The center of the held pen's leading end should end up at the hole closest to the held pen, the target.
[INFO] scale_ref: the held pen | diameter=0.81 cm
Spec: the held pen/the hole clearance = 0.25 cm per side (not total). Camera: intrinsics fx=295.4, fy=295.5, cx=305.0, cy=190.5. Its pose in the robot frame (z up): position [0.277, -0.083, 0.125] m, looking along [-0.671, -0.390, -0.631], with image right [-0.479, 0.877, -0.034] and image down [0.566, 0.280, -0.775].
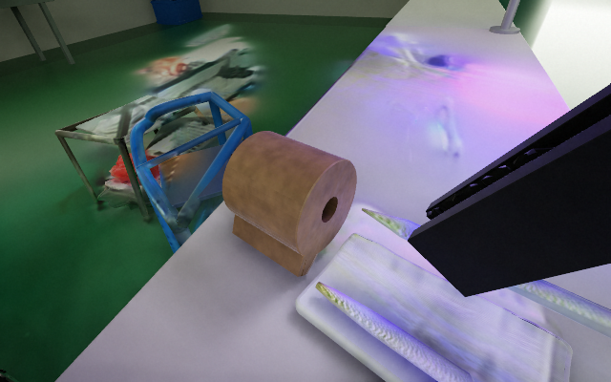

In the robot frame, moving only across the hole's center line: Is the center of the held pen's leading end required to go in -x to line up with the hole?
no
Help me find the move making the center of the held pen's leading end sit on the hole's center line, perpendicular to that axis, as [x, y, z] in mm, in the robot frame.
[6.5, -1.1, -2.7]
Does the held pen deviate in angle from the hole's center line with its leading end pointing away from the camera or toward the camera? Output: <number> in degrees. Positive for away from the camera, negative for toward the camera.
-2
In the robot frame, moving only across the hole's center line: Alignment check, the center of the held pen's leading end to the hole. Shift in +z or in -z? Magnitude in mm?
-z, 2.7 mm
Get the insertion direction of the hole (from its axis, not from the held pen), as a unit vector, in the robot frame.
[-0.17, -0.99, 0.00]
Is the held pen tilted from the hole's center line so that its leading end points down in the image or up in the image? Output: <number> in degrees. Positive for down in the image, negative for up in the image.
0
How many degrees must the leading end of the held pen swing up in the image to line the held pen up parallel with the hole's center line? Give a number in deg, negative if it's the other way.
0
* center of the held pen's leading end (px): (362, 209)
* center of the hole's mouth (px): (329, 209)
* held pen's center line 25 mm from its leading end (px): (415, 233)
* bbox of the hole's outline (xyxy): [321, 196, 337, 222]
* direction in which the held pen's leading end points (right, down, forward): [-0.79, -0.38, 0.47]
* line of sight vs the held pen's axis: 73°
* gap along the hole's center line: 13.1 mm
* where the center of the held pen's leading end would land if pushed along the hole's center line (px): (337, 198)
